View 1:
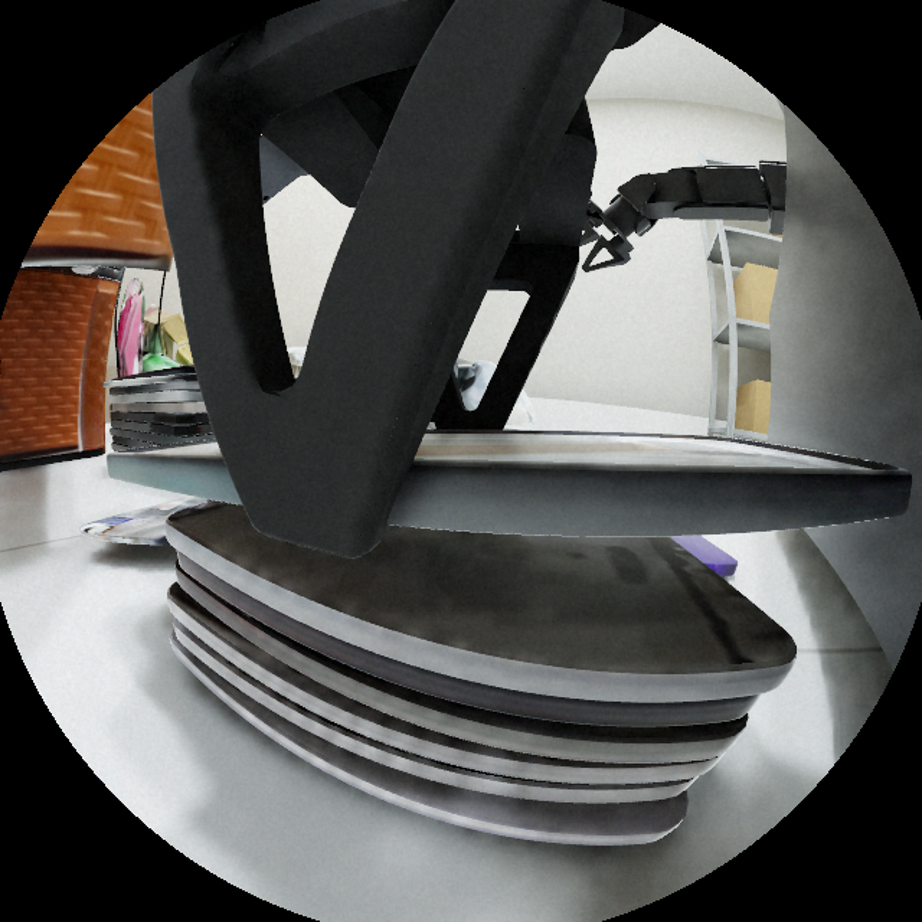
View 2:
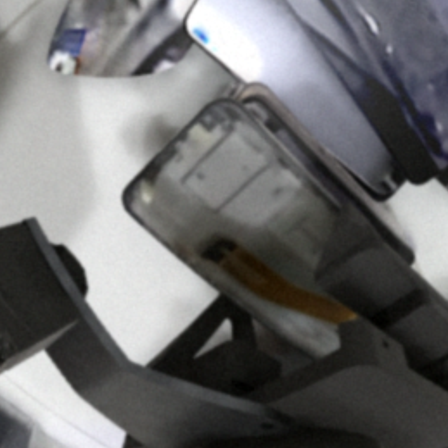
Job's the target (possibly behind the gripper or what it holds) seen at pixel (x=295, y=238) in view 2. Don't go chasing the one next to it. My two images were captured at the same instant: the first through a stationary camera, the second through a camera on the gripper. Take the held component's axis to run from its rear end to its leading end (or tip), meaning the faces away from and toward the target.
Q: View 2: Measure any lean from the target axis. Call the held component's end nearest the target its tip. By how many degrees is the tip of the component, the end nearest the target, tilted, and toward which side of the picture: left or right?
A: 4° to the right
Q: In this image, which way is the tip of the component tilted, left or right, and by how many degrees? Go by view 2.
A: Right, 4 degrees
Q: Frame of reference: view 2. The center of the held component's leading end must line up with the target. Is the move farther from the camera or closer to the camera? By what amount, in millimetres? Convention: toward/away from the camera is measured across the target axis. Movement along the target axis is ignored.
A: 4.2 mm closer
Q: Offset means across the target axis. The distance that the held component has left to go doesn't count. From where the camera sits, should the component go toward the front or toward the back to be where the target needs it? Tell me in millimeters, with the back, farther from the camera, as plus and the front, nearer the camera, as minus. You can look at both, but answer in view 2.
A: -4.2 mm
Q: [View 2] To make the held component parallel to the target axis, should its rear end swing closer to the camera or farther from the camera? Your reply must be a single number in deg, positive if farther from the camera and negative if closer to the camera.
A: 4
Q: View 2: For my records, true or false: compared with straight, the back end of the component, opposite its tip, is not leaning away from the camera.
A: True
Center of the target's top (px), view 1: (430, 531)
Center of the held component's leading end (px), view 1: (443, 466)
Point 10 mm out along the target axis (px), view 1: (433, 487)
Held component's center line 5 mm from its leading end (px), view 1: (443, 441)
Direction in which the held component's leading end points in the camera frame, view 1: [0.01, 0.99, 0.13]
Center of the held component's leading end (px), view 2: (295, 265)
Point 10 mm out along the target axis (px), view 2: (295, 251)
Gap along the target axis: 15.6 mm
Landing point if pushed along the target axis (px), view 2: (294, 244)
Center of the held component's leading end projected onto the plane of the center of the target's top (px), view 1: (438, 538)
